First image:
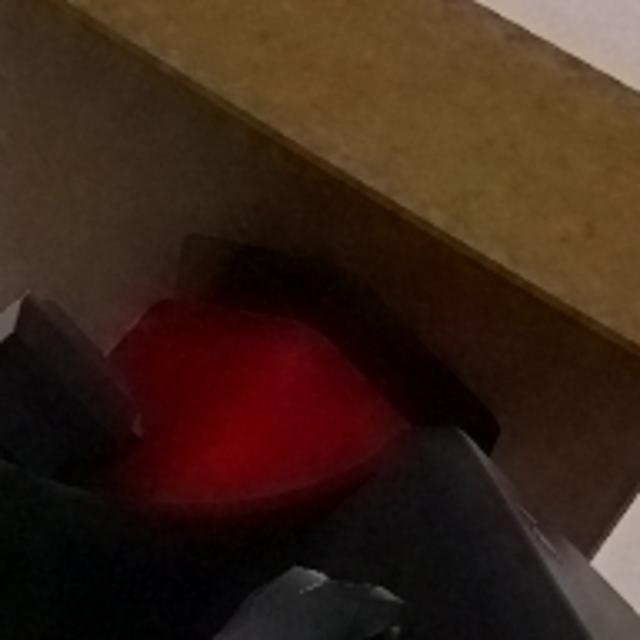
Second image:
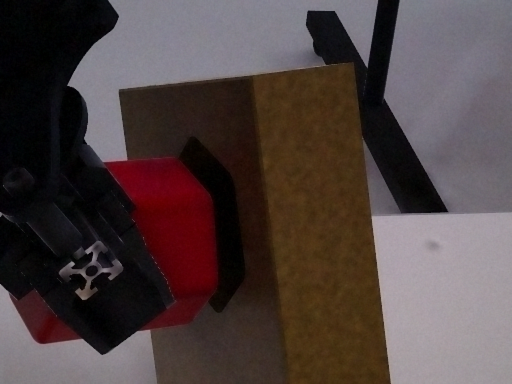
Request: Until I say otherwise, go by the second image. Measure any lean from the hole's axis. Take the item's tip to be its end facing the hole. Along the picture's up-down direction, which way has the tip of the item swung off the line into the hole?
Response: Downward
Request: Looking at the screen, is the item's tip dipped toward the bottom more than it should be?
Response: Yes
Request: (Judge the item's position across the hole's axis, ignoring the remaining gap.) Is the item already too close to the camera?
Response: No
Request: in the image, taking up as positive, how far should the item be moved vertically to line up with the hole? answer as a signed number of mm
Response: +3.0 mm
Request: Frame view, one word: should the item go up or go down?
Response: up
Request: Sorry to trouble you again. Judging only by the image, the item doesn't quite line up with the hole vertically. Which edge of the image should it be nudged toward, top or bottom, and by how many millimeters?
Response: Top, 3.0 mm
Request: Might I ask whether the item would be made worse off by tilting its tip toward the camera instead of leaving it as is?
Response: No
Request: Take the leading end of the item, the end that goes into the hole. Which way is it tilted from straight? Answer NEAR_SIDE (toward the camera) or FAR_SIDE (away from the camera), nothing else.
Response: FAR_SIDE
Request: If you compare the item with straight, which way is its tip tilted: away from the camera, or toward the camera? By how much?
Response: Away from the camera, 2 degrees
